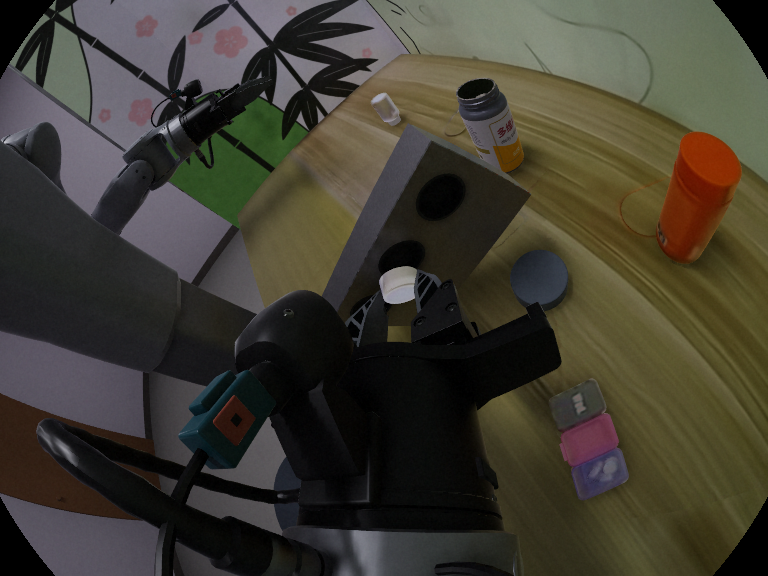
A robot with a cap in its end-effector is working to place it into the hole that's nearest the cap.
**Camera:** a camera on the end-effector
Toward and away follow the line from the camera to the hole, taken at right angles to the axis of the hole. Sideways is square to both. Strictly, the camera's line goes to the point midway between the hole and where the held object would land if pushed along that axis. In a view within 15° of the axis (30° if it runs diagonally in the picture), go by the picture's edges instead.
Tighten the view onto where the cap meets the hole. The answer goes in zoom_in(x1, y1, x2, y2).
zoom_in(360, 210, 460, 310)
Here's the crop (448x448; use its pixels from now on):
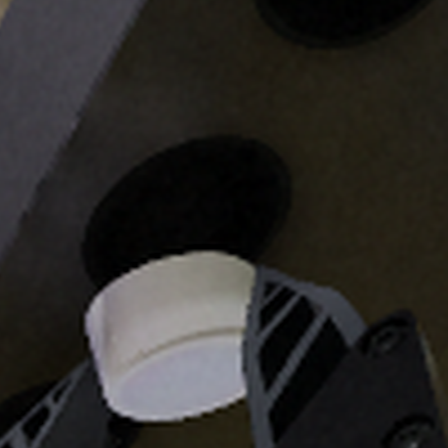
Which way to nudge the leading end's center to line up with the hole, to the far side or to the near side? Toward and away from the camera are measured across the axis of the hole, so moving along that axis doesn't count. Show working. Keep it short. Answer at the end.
Leading end at (171, 300), hole at (189, 224)
Gap along the axis ≈ 5.1 mm
Pushed straight in, it lands at (159, 277)
Its miss has a component of 31.5 px to the far side
Scale that way ≈ 4.12 px/mm
Offset = 31.5 / 4.12 = 7.6 mm
Answer: near side
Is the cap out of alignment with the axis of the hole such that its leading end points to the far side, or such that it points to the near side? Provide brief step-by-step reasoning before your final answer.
If it were straight, the cap would be seen about 52° from end-on
It's seen about 61° from end-on
Its back end leans 61 - 52 = 9° to the far side, so its leading end points to the near side
Answer: near side
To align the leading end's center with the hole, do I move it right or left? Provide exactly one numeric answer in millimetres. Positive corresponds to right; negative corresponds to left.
8.0
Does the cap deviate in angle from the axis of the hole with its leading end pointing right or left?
right
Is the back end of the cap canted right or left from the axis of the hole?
left
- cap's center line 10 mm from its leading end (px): (188, 355)
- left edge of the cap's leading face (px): (88, 330)
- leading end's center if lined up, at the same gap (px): (202, 247)
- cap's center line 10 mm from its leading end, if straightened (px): (196, 346)
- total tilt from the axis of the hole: 13°
